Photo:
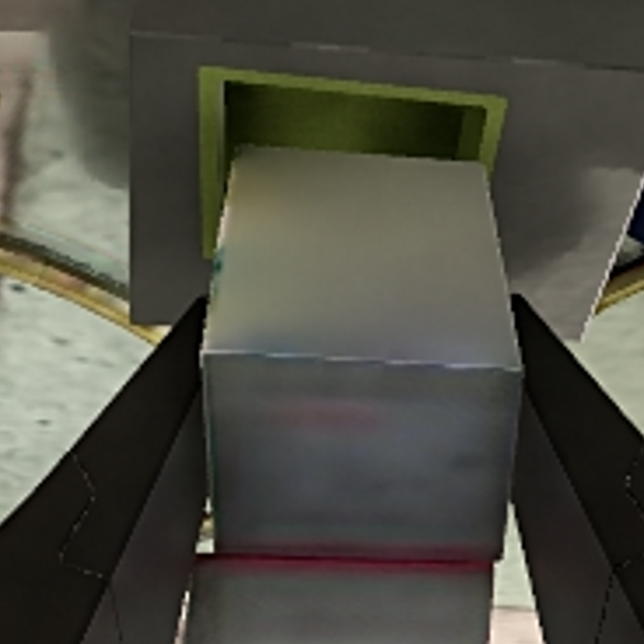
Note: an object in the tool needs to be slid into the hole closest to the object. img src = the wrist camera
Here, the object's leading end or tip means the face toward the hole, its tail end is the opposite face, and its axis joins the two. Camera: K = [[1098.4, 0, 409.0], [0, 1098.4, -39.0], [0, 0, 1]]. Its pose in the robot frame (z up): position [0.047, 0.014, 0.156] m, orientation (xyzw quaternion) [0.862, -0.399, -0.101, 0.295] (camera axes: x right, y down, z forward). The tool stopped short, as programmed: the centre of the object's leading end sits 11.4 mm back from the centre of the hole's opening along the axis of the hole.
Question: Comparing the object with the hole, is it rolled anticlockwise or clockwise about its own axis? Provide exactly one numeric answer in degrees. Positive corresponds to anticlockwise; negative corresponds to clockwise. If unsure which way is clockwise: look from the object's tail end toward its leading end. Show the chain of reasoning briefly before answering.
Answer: Across its leading end, its midline runs from (235, 236) to (480, 245)
Matched to the hole, that would run from (235, 230) to (479, 250)
So it's rolled about 3° anticlockwise
=> +3
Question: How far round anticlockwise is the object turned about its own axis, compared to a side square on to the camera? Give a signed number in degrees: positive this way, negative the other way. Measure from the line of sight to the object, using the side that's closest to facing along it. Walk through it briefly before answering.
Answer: Across its leading end, its midline runs from (235, 236) to (480, 245)
Square to the camera, that would run from (235, 242) to (481, 239)
So it's rolled about 3° clockwise
=> -3
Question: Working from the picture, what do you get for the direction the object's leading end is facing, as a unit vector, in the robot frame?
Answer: [-0.14, -0.15, -0.98]
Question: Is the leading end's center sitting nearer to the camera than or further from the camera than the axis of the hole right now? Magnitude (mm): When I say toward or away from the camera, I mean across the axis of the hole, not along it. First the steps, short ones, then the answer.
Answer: Leading end at (358, 240), hole at (345, 177)
Gap along the axis ≈ 11.4 mm
Pushed straight in, it lands at (357, 185)
Its miss has a component of 8.4 px further from the camera
Scale that way ≈ 4.21 px/mm
Offset = 8.4 / 4.21 = 2.0 mm
=> 2.0 mm further
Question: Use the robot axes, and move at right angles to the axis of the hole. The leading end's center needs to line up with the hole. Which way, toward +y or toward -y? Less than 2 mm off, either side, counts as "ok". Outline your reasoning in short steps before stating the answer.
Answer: Move to the right ≈ -1.8 mm, along [0.65, -0.76, 0.00]
Move further from the camera ≈ -2.0 mm, along [-0.76, -0.65, 0.00]
y: -1.8 × -0.76 + -2.0 × -0.65 = 2.7 mm
=> +y
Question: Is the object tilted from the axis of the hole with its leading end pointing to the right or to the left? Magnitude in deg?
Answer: 1° right
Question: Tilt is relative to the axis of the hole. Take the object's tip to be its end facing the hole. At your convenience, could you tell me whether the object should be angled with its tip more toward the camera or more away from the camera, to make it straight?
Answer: Toward
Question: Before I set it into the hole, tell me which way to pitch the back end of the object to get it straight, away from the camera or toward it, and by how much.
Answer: Away from the camera by 12°
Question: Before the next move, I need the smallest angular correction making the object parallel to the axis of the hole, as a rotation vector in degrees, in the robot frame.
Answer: [9, -8, 0]
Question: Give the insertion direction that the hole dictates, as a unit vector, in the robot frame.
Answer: [0.00, 0.00, -1.00]
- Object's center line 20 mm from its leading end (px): (358, 332)
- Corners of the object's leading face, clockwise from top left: (236, 142), (492, 153), (469, 329), (234, 322)
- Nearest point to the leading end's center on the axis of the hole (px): (347, 232)
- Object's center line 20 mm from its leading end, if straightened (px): (362, 353)
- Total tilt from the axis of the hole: 12°
